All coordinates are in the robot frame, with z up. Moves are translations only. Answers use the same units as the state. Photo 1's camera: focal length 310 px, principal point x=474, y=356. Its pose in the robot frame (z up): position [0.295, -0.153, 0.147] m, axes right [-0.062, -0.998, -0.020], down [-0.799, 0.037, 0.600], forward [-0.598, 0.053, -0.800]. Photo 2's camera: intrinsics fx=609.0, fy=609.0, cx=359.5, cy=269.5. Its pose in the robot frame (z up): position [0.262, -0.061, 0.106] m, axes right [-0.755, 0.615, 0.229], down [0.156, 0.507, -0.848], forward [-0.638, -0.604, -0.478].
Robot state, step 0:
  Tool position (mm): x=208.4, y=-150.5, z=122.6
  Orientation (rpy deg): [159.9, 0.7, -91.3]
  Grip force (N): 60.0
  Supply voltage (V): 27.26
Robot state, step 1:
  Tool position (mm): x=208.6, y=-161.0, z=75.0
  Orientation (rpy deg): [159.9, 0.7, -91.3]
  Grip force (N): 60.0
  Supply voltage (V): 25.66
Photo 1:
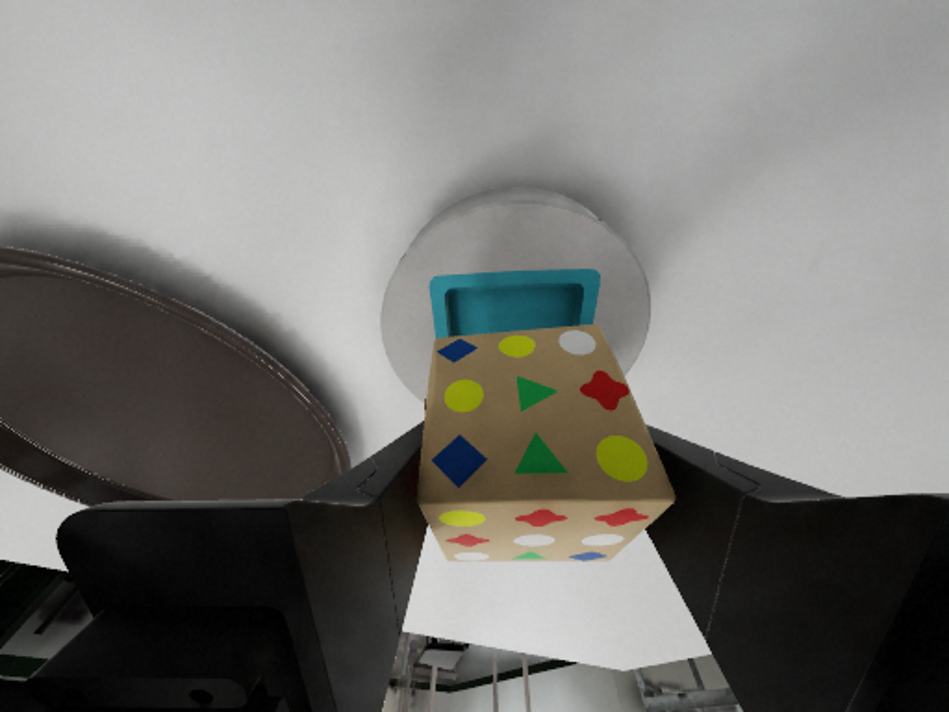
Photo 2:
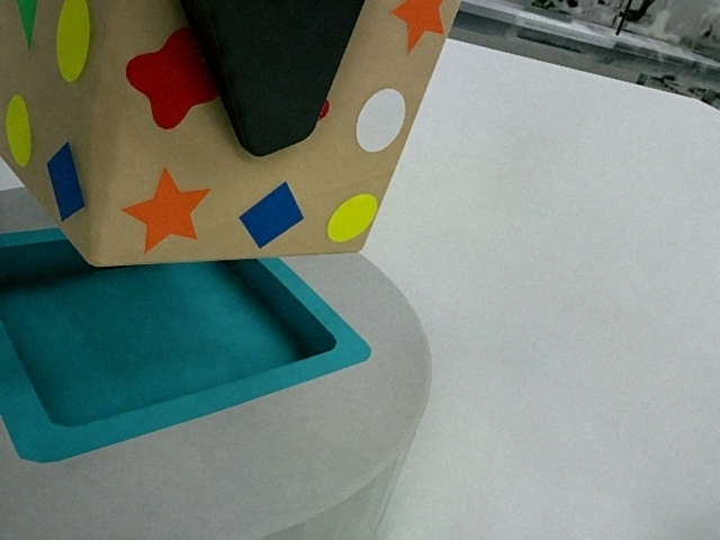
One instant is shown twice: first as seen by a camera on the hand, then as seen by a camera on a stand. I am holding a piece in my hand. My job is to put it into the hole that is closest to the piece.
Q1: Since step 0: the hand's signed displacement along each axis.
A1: x=0.2, y=-10.5, z=-47.6

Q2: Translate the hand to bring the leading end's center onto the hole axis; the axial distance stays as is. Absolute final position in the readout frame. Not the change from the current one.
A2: x=209.5, y=-161.2, z=75.0
